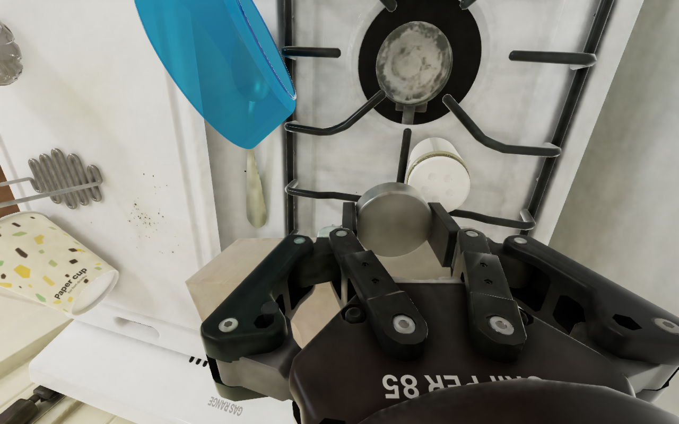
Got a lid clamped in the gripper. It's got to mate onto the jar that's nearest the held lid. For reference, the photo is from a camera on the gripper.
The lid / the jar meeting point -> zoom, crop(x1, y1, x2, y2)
crop(290, 90, 530, 330)
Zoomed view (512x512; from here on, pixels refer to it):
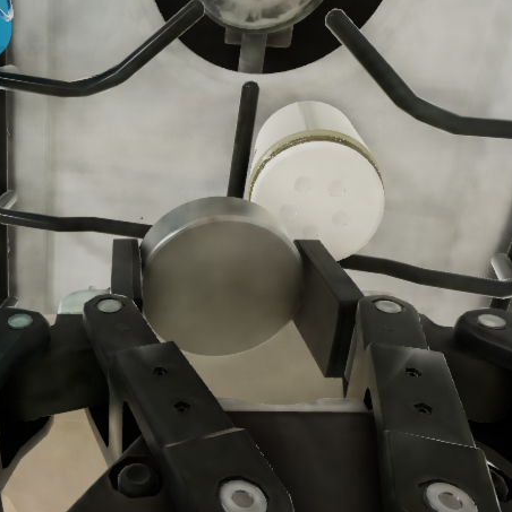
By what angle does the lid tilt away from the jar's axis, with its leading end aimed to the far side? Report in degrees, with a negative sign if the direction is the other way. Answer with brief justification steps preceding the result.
Leading end at (213, 267)
10 mm back along its center line: (218, 286)
If it were straight, that would be at (209, 282)
The difference has a component of 4.6 px to the far side
At about 3.39 px/mm, that's 4.6 / 3.39 = 1.4 mm
Its tail end leans asin(1.4 / 10) = 8° that way, so its leading end points to the near side
Answer: -8
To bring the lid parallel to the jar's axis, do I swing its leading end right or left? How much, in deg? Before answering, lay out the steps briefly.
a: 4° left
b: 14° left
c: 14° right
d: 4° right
Leading end at (213, 267)
10 mm back along its center line: (218, 286)
If it were straight, that would be at (209, 282)
The difference has a component of 9.3 px right
At about 3.78 px/mm, that's 9.3 / 3.78 = 2.5 mm
Its tail end leans asin(2.5 / 10) = 14° that way, so its leading end points left
Answer: c
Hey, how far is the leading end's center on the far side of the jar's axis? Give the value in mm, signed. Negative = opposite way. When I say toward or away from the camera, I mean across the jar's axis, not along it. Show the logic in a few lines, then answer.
Leading end at (213, 267), jar at (315, 207)
Gap along the axis ≈ 29.7 mm
Pushed straight on, it lands at (222, 233)
Its miss has a component of 29.2 px to the far side
Scale that way ≈ 2.98 px/mm
Offset = 29.2 / 2.98 = 9.8 mm
Answer: +9.8
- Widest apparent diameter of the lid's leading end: 159 px
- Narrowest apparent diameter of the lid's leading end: 134 px
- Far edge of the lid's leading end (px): (210, 331)
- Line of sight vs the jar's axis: 17°
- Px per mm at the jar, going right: 3.4
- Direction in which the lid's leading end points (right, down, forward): [0.01, -0.49, 0.87]
